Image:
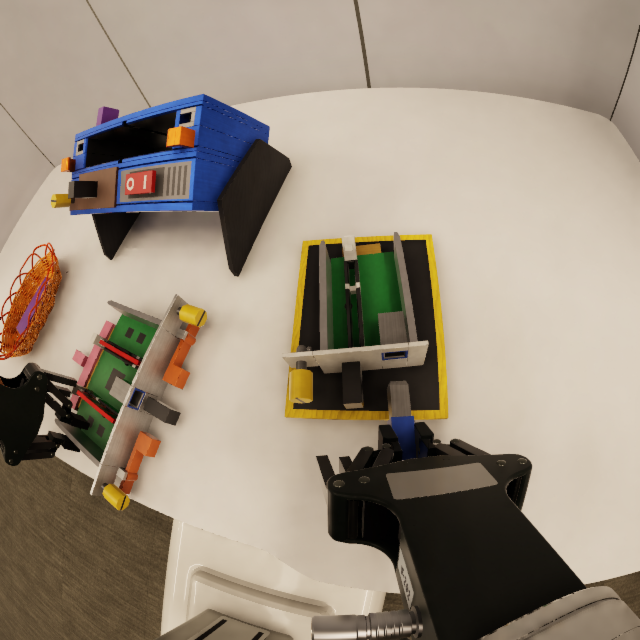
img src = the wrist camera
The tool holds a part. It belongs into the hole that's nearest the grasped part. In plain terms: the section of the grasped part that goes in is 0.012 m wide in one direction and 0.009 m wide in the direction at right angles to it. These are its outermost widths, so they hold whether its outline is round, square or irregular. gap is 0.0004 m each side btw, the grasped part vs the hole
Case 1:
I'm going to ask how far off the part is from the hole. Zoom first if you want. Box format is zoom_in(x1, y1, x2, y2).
zoom_in(320, 340, 470, 490)
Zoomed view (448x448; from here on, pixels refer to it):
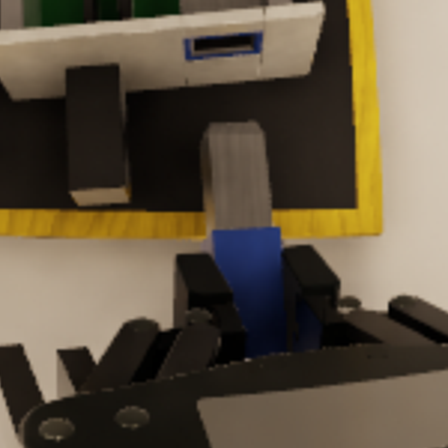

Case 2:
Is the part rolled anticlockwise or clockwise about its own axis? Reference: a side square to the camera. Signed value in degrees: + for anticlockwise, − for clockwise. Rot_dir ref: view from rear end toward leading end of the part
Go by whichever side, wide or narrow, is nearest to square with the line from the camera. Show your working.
Across its leading end, its midline runs from (204, 128) to (255, 126)
Square to the camera, that would run from (204, 130) to (256, 124)
So it's rolled about 14° clockwise
Answer: -14

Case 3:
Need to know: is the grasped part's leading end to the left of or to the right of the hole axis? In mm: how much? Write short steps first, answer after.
Leading end at (230, 127), hole at (223, 46)
Gap along the axis ≈ 17.5 mm
Pushed straight in, it lands at (222, 49)
Its miss has a component of 1.0 px to the left
Scale that way ≈ 4.63 px/mm
Offset = 1.0 / 4.63 = 0.2 mm
Answer: Left, 0.2 mm

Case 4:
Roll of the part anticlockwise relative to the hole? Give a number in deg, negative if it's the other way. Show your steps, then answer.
Across its leading end, its midline runs from (204, 128) to (255, 126)
Matched to the hole, that would run from (204, 130) to (256, 124)
So it's rolled about 12° clockwise
Answer: -12

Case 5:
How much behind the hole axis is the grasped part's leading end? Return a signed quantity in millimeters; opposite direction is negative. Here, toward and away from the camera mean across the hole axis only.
1.8

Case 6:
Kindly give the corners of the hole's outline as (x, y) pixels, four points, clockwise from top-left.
(191, 40), (255, 34), (253, 52), (192, 57)

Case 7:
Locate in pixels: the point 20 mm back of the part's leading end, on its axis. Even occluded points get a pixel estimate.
(238, 220)

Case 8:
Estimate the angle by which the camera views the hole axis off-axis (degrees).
70°

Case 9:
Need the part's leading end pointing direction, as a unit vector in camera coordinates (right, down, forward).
[-0.01, -0.87, 0.49]

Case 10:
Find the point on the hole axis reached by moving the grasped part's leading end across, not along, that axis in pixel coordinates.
(230, 125)
